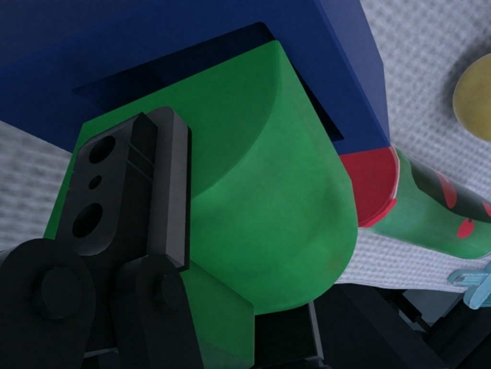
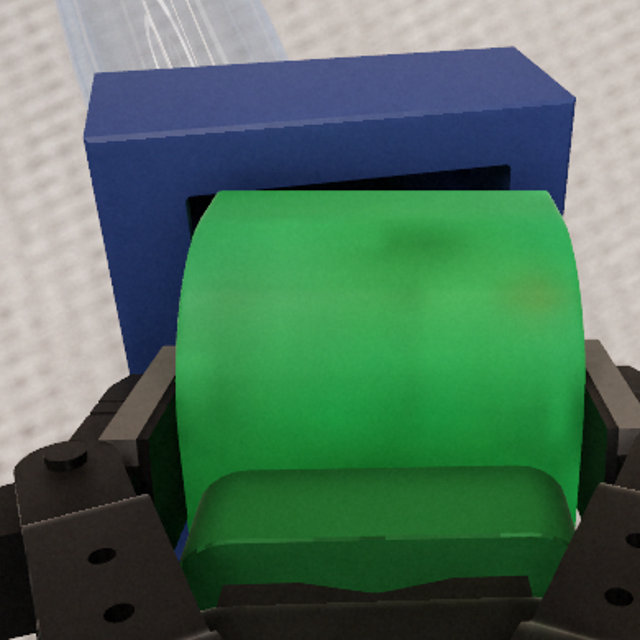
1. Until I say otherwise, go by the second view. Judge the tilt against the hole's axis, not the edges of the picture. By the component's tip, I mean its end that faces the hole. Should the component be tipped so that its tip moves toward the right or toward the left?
Its tip should move toward the left.

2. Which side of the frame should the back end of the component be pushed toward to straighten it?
Right

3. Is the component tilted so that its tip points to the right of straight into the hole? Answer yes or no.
yes

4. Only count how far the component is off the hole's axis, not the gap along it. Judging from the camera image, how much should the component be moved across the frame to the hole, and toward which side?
3.2 mm toward the left

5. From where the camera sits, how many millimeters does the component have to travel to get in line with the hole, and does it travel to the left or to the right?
3.2 mm, to the left

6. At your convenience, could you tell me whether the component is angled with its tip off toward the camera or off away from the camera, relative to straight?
Away

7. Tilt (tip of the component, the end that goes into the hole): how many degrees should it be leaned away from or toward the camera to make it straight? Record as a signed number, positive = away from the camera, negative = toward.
-12°

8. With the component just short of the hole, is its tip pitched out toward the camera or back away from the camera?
Back away from the camera

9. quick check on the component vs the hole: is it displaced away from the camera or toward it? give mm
toward the camera, 1.7 mm

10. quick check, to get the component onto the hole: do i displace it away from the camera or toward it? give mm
away from the camera, 1.7 mm
